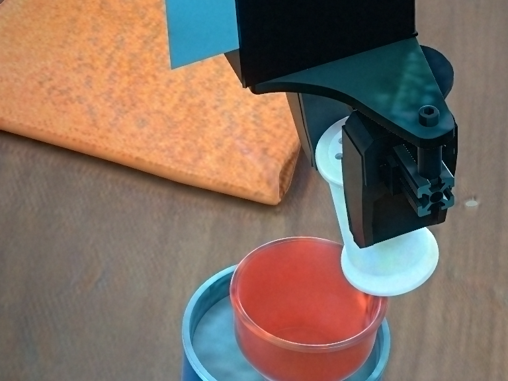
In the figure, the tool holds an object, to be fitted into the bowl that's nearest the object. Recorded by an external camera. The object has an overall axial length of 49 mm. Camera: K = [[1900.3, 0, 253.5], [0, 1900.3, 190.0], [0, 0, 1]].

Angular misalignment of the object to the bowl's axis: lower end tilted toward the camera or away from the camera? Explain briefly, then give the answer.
Lower end at x=390, y=258
10 mm back along its center line: x=385, y=236
If it were straight, that would be at x=394, y=234
The difference has a component of 3.0 px toward the camera
At about 2.33 px/mm, that's 3.0 / 2.33 = 1.3 mm
Its rear end leans asin(1.3 / 10) = 7° that way, so its lower end points away from the camera
So: Away

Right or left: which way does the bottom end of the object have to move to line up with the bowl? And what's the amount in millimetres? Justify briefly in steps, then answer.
Lower end at x=390, y=258, bowl at x=309, y=290
Gap along the axis ≈ 4.9 mm
Pushed straight in, it lands at x=388, y=269
Its miss has a component of 74.5 px right
Scale that way ≈ 3.35 px/mm
Offset = 74.5 / 3.35 = 22.2 mm
So: Left, 22.2 mm

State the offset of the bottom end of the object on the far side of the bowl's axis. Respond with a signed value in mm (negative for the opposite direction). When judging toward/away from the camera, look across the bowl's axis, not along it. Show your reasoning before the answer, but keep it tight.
Lower end at x=390, y=258, bowl at x=309, y=290
Gap along the axis ≈ 4.9 mm
Pushed straight in, it lands at x=388, y=269
Its miss has a component of 32.9 px away from the camera
Scale that way ≈ 2.37 px/mm
Offset = 32.9 / 2.37 = 13.9 mm
So: 13.9

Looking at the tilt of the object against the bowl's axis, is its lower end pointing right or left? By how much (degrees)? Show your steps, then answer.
Lower end at x=390, y=258
10 mm back along its center line: x=385, y=236
If it were straight, that would be at x=394, y=234
The difference has a component of 8.3 px left
At about 3.39 px/mm, that's 8.3 / 3.39 = 2.4 mm
Its rear end leans asin(2.4 / 10) = 14° that way, so its lower end points right
So: Right, 14°
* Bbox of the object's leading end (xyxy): [341, 221, 438, 296]
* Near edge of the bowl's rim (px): x=300, y=342
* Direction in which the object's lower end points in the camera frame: [0.19, 0.66, 0.73]
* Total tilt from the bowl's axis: 16°
